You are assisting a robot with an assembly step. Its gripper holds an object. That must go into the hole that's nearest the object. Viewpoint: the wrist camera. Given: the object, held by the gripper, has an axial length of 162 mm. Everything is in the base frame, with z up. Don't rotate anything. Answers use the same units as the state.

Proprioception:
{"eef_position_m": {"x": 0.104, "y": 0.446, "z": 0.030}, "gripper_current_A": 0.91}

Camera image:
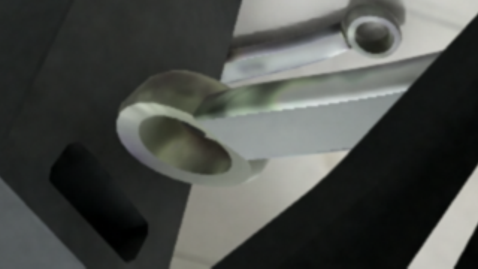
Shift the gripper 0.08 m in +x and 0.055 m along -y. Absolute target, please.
{"x": 0.184, "y": 0.391, "z": 0.030}
